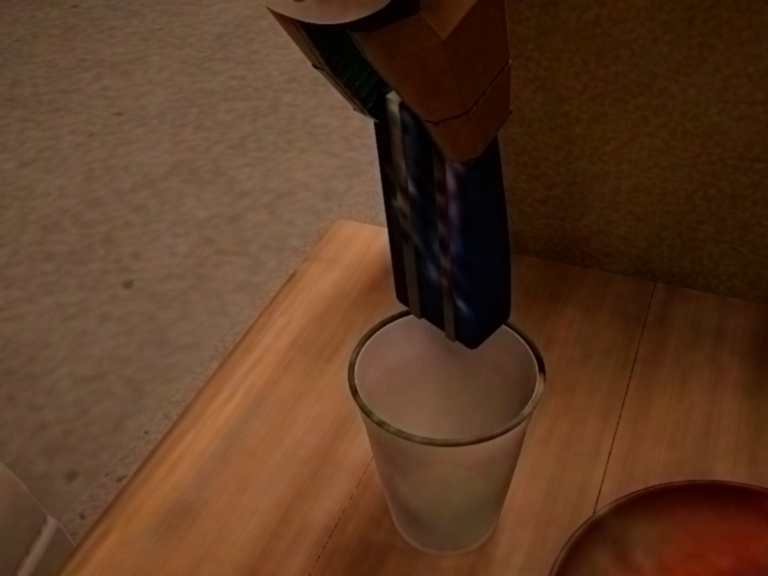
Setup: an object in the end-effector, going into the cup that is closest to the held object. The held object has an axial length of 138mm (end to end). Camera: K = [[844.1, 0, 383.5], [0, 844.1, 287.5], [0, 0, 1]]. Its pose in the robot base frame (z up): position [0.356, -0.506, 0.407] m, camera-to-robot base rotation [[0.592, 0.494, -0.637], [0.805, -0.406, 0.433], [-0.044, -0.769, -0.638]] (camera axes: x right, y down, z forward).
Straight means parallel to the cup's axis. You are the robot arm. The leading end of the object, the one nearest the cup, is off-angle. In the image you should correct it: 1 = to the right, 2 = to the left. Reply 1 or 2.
2

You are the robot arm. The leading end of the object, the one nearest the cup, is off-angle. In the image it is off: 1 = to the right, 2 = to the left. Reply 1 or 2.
1

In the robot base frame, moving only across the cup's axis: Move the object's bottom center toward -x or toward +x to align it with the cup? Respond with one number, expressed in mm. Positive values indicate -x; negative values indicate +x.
-13.8

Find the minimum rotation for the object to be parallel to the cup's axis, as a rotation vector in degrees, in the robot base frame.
[-7, -4, 0]

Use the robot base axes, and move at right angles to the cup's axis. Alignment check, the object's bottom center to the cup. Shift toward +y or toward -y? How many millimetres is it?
-y, 15.4 mm

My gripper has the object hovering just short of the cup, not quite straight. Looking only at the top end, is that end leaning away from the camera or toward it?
Toward the camera.

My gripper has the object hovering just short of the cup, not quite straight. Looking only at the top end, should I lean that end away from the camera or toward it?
Away from the camera.

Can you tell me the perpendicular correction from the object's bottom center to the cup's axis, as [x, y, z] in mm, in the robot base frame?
[13.8, -15.4, 0.0]

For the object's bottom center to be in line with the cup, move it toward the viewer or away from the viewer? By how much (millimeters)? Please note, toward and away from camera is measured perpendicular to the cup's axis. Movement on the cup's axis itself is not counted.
toward, 20.5 mm

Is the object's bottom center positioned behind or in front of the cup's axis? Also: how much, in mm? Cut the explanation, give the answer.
behind, 20.5 mm
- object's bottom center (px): (452, 310)
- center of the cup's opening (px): (446, 366)
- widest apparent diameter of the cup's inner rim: 186 px
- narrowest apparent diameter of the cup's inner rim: 131 px
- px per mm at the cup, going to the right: 1.9
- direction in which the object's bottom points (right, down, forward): [0.10, 0.68, 0.73]

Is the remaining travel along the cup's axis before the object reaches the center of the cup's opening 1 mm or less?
no
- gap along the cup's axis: 21.9 mm
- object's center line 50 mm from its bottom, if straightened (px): (452, 234)
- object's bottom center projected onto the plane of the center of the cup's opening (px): (451, 340)
